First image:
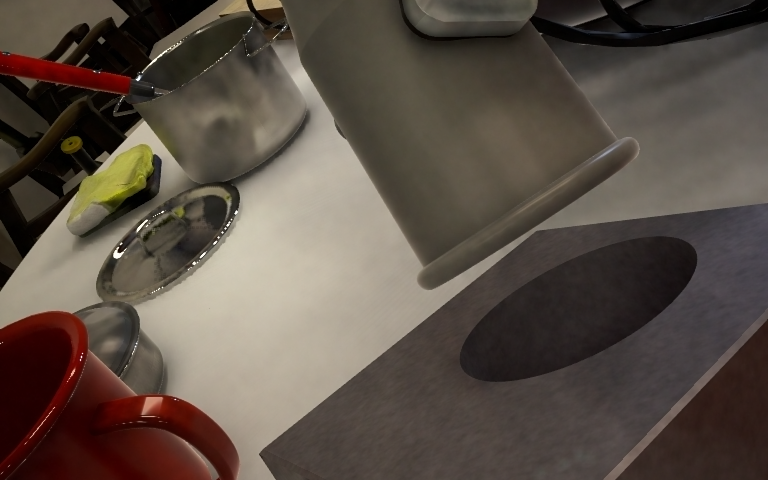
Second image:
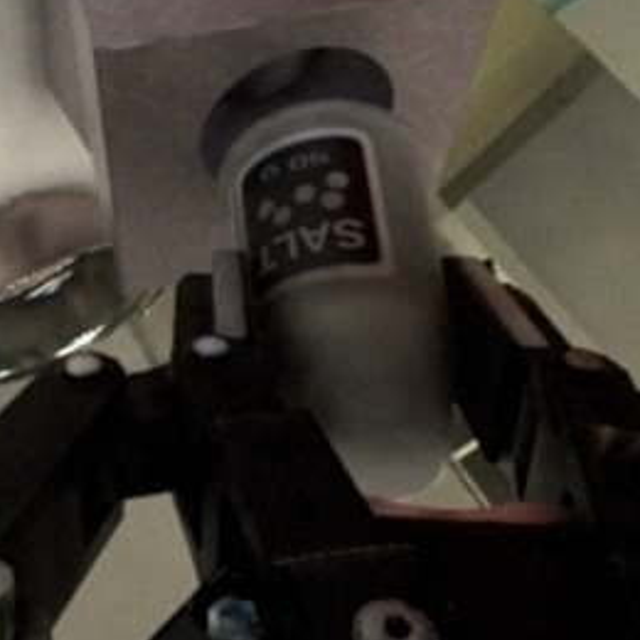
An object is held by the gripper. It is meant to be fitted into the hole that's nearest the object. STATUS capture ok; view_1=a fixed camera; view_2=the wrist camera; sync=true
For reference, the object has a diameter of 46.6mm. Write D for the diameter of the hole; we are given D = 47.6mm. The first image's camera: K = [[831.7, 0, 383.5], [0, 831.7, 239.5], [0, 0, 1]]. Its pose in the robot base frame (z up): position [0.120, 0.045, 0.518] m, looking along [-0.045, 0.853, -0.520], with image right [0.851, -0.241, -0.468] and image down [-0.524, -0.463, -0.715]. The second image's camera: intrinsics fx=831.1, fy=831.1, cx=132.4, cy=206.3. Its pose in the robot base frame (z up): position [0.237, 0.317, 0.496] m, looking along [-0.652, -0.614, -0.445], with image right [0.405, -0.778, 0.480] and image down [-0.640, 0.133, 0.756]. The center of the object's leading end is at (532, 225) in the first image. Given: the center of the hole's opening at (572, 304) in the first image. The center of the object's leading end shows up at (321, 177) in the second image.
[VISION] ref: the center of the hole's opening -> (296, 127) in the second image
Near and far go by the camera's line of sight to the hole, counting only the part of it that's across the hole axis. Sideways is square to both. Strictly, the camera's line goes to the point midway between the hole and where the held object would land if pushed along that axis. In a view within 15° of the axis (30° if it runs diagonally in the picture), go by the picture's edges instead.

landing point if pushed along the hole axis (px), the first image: (574, 302)

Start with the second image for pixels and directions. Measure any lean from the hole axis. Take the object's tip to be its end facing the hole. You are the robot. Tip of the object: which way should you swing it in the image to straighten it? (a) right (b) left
b

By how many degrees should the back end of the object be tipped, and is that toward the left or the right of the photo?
12°, toward the right.

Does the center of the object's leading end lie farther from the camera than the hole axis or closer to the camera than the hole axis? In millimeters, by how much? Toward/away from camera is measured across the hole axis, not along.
0 mm
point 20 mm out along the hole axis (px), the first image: (522, 212)
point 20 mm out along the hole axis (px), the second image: (326, 188)
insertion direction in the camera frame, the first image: [0.50, 0.85, 0.20]
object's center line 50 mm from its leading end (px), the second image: (350, 367)
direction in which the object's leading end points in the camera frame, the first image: [0.54, 0.84, -0.05]

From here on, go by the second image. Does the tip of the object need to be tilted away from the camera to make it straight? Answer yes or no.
no

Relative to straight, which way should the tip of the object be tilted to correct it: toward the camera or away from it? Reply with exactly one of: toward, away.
toward
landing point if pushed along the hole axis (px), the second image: (297, 126)
